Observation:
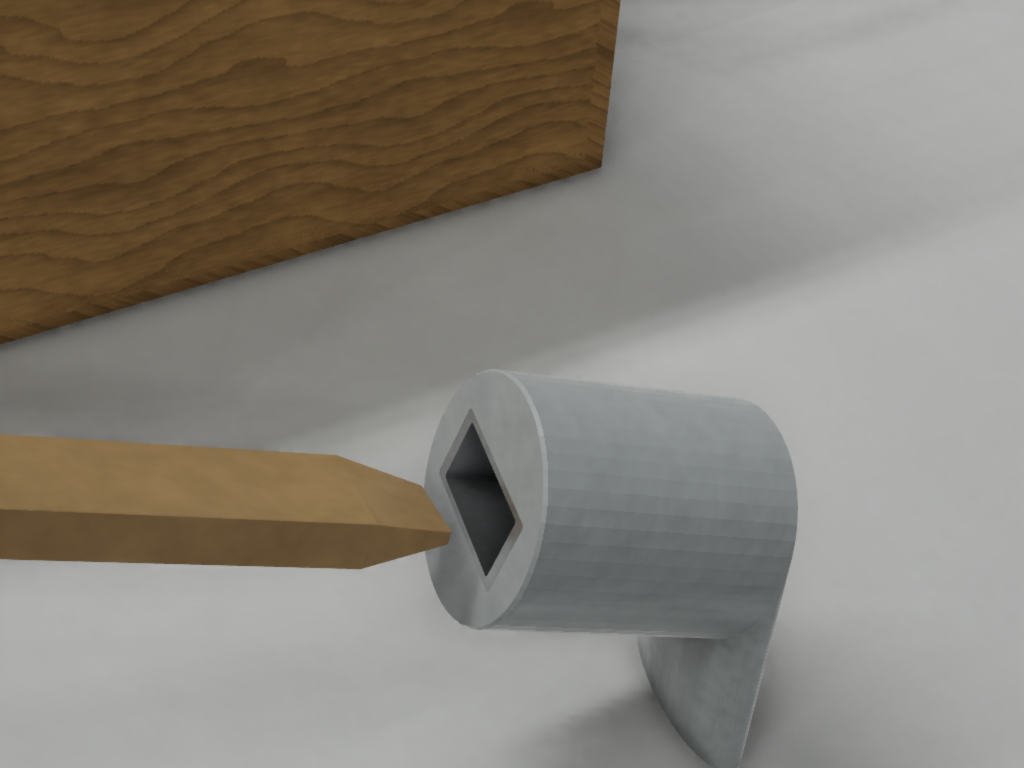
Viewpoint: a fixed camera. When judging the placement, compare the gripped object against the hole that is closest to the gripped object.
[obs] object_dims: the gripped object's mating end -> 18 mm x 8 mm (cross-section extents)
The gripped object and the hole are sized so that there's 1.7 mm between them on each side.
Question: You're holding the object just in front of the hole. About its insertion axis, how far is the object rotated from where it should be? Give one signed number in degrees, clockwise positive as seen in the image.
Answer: -11°
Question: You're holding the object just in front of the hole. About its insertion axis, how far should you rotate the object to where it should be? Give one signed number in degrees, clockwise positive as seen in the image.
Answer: +11°
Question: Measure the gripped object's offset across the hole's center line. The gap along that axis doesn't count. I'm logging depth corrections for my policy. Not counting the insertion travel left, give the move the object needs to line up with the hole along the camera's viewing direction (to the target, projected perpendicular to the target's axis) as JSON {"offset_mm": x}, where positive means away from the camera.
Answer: {"offset_mm": -2.6}
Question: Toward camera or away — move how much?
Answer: 2.6 mm toward the camera.
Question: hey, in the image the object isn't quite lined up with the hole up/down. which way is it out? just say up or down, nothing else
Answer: down
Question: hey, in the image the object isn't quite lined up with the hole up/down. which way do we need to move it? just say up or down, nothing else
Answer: up
